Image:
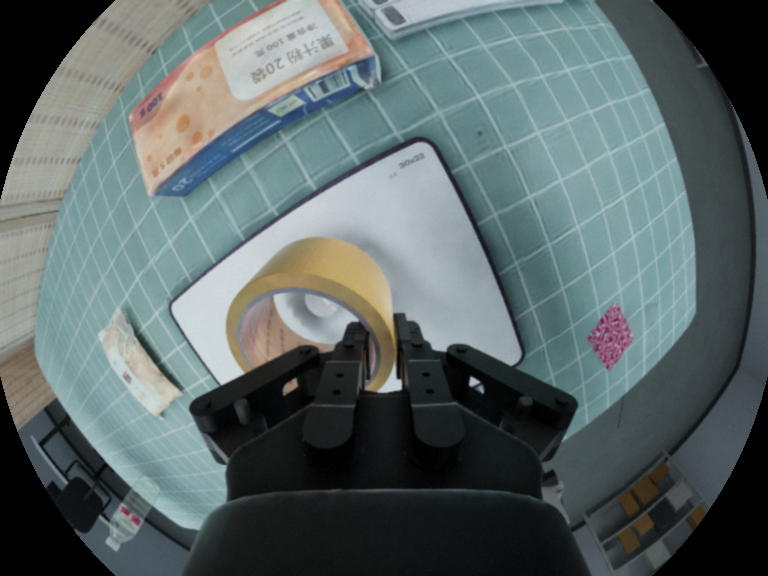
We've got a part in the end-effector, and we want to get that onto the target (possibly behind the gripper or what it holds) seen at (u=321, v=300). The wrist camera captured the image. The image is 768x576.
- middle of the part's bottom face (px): (323, 302)
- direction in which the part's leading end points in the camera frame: [-0.01, -0.45, 0.89]
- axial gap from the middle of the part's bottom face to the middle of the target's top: 1.83 cm
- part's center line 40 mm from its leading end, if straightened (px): (309, 325)
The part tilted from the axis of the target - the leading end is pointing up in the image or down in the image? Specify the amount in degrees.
up, 11°
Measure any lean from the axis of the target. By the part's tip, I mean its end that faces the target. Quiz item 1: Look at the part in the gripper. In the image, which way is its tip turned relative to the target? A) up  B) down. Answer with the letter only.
A
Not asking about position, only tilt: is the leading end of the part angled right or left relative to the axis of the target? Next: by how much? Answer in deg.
left, 1°
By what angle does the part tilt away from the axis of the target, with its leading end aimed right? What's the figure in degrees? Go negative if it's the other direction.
-1
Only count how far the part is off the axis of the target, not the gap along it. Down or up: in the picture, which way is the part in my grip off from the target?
up
